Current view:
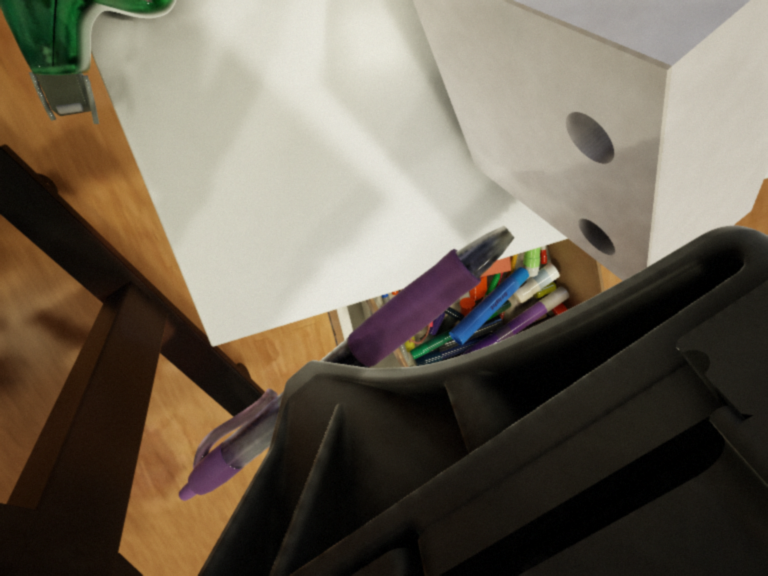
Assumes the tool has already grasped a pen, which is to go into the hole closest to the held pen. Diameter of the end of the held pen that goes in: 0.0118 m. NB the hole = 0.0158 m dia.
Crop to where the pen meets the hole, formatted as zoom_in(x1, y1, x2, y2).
zoom_in(400, 90, 700, 390)
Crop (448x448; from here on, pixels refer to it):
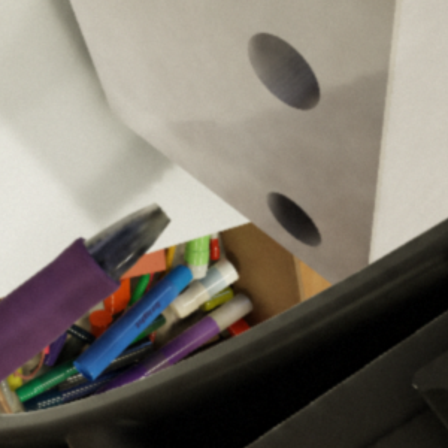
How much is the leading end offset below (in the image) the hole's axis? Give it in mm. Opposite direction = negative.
+5.0
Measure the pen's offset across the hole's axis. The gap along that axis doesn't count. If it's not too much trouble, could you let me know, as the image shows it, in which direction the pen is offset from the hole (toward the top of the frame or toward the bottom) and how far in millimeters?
Toward the bottom of the frame, 5.0 mm
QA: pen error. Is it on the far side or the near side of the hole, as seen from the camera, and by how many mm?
Far side, 3.1 mm
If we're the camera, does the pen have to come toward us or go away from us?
toward us
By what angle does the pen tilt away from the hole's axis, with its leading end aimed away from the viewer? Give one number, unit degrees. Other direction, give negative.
-17
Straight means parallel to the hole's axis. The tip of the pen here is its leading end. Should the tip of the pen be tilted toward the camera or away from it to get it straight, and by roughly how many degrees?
Away from the camera, 17°
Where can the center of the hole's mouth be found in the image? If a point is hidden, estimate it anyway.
(282, 72)
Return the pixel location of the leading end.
(163, 210)
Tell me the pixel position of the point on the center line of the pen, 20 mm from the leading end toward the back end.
(74, 282)
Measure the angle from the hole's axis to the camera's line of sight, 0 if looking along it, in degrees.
64
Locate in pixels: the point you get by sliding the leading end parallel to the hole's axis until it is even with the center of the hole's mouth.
(295, 100)
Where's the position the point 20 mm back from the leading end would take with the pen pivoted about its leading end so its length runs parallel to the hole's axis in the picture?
(74, 285)
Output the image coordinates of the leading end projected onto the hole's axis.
(148, 185)
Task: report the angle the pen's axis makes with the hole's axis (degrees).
17
